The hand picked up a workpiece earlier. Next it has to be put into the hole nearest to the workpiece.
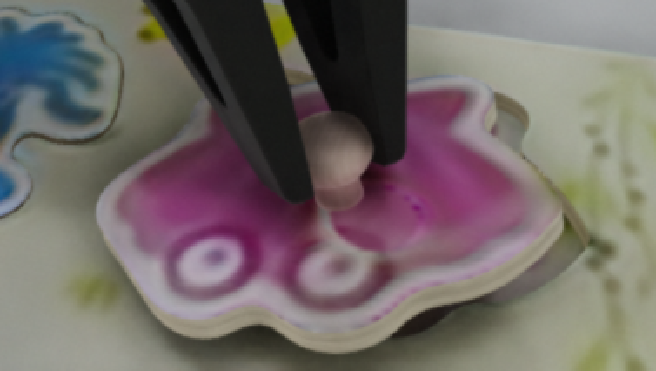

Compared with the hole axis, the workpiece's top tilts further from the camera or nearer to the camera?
further
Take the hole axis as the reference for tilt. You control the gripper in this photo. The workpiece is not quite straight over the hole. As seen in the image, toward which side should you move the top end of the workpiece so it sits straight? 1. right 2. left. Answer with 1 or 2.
1
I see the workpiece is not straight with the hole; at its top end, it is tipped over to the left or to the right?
It is tipped to the left.
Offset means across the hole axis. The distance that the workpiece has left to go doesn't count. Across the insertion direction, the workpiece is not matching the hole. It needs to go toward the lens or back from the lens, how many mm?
Back from the lens, 11.8 mm.
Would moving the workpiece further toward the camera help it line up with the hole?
No
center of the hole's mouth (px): (361, 189)
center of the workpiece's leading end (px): (319, 204)
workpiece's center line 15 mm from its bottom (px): (298, 124)
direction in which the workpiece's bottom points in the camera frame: [0.26, 0.81, 0.53]
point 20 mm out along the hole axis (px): (361, 97)
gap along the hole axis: 9.9 mm
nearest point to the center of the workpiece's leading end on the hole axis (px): (361, 145)
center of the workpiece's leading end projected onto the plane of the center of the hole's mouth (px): (320, 248)
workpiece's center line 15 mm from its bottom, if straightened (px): (316, 130)
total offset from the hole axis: 13.4 mm
